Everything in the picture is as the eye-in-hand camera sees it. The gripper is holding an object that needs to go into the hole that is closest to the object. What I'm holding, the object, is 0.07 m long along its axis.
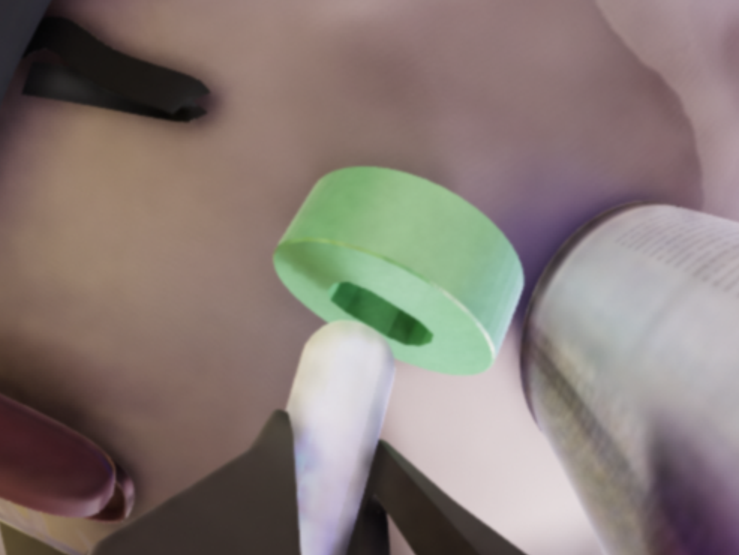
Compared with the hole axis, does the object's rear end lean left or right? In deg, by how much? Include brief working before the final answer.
Leading end at x=358, y=325
50 mm back along its center line: x=304, y=522
If it were straight, that would be at x=263, y=505
The difference has a component of 44.0 px right
At about 4.16 px/mm, that's 44.0 / 4.16 = 10.6 mm
Its rear end leans asin(10.6 / 50) = 12° that way, so its leading end points left
=> Right, 12°
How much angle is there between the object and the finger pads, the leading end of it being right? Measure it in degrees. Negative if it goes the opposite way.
0
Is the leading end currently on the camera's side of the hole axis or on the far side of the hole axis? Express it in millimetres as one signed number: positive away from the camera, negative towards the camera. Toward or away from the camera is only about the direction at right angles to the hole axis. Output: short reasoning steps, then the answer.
Leading end at x=358, y=325, hole at x=379, y=315
Gap along the axis ≈ 4.8 mm
Pushed straight in, it lands at x=366, y=310
Its miss has a component of 0.8 px away from the camera
Scale that way ≈ 1.31 px/mm
Offset = 0.8 / 1.31 = 0.6 mm
=> 0.6
